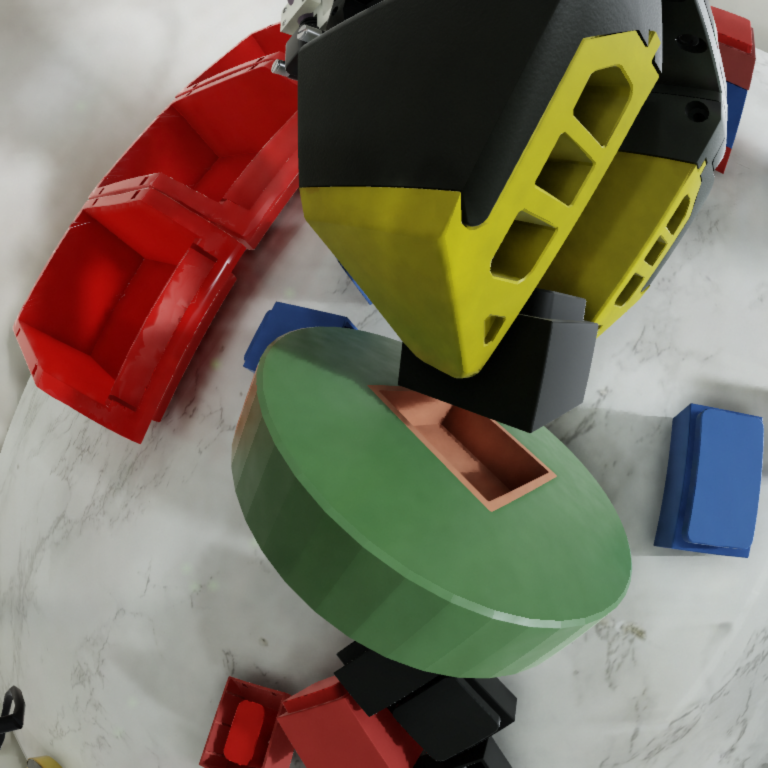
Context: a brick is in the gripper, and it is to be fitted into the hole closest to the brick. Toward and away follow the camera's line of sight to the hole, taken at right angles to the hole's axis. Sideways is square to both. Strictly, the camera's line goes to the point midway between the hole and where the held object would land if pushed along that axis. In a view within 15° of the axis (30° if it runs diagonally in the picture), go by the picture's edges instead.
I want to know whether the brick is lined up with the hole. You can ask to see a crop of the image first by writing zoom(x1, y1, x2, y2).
zoom(280, 180, 660, 560)
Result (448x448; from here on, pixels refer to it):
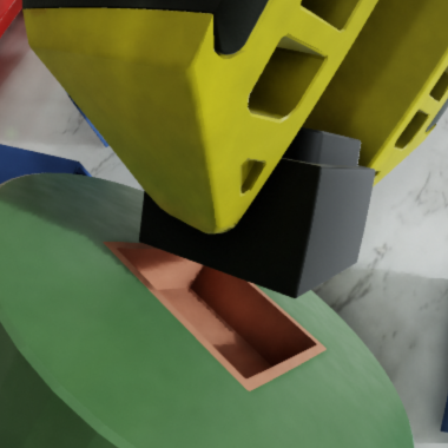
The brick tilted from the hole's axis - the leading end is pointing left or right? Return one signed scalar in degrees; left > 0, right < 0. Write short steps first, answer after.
Leading end at (255, 253)
10 mm back along its center line: (264, 200)
If it were straight, that would be at (284, 208)
The difference has a component of 20.7 px left
At about 5.45 px/mm, that's 20.7 / 5.45 = 3.8 mm
Its tail end leans asin(3.8 / 10) = 22° that way, so its leading end points right
So: -22
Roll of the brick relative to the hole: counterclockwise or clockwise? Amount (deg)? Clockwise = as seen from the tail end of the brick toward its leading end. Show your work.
Across its leading end, its midline runs from (190, 231) to (332, 278)
Matched to the hole, that would run from (191, 231) to (331, 278)
So it's rolled about 1° counterclockwise
So: Counterclockwise, 1°
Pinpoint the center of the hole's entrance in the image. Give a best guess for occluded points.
(226, 300)
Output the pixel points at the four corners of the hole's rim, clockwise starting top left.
(115, 247), (212, 251), (317, 344), (245, 379)
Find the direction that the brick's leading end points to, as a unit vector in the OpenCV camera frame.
[-0.10, 0.96, 0.27]
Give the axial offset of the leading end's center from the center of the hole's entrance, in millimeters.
11.2 mm
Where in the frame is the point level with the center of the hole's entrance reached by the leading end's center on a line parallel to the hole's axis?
(224, 299)
